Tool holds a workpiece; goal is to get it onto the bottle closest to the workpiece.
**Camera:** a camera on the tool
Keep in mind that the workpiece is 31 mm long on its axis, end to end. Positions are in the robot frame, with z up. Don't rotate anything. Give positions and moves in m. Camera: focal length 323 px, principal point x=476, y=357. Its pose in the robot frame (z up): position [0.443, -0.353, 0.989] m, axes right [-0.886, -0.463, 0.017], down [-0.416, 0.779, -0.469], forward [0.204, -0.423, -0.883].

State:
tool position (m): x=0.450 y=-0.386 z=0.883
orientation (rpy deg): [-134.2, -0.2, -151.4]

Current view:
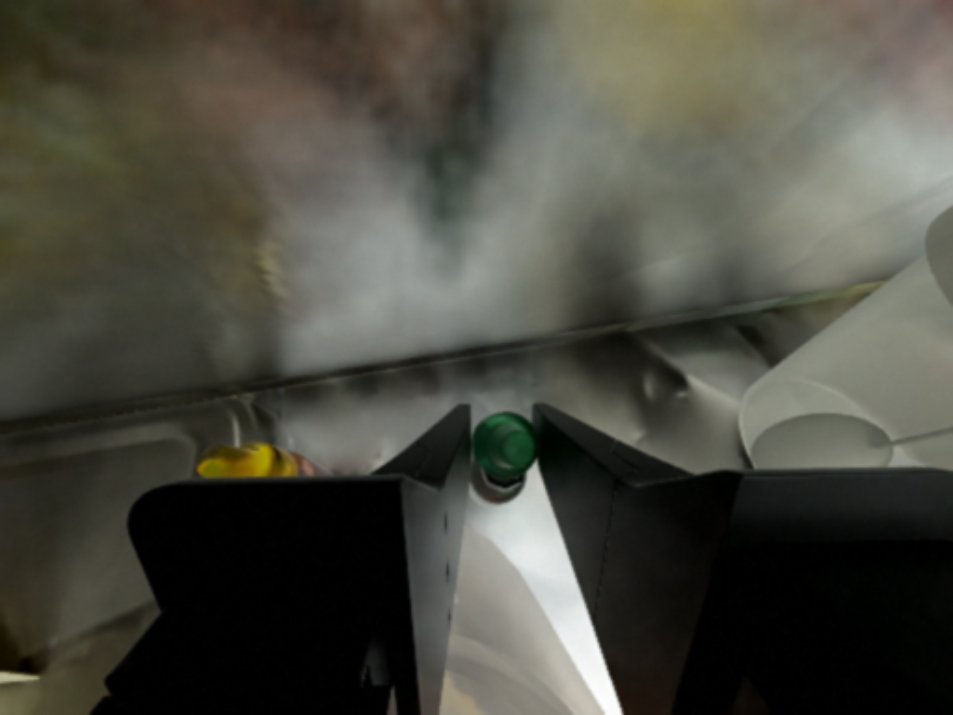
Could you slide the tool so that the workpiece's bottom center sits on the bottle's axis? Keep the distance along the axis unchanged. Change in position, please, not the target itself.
x=-0.004 y=0.005 z=0.000
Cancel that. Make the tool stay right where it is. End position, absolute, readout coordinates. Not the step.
x=0.450 y=-0.386 z=0.883
